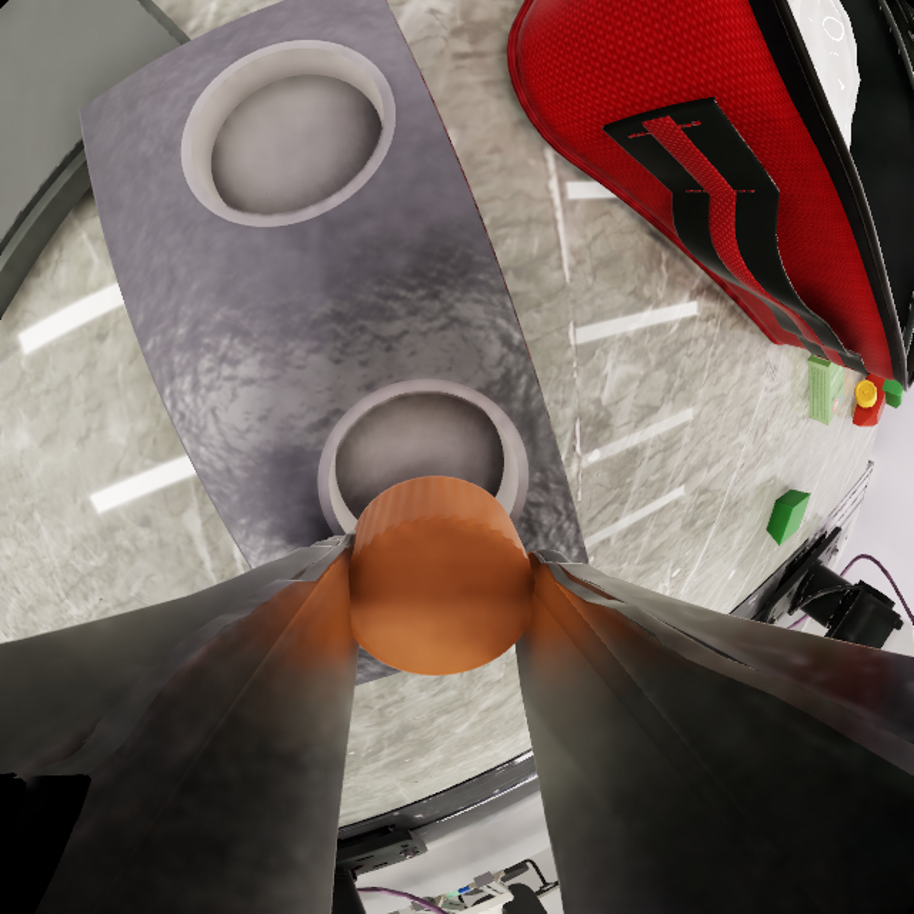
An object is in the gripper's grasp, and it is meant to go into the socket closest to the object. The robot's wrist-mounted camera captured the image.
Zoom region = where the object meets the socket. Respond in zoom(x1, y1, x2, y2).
zoom(210, 270, 660, 720)
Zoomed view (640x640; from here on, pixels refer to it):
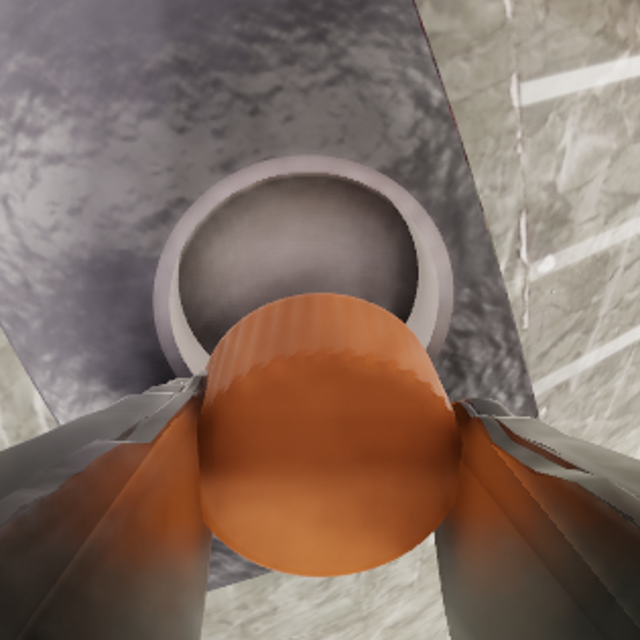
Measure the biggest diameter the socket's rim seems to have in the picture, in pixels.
270
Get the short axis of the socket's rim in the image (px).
251
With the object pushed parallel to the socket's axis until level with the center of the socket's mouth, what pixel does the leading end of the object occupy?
(317, 397)
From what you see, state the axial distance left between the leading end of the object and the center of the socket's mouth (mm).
2.0
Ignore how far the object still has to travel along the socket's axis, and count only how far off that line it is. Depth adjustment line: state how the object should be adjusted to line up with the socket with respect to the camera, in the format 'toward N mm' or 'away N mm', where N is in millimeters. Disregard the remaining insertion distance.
toward 11.6 mm
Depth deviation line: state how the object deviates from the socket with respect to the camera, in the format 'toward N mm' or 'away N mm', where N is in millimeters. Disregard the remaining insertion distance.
away 11.6 mm
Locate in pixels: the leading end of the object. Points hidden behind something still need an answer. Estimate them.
(319, 405)
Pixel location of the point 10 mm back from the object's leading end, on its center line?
(324, 452)
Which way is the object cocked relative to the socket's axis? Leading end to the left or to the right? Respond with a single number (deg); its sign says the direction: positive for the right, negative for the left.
3
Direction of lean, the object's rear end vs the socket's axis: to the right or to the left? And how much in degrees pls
3° left
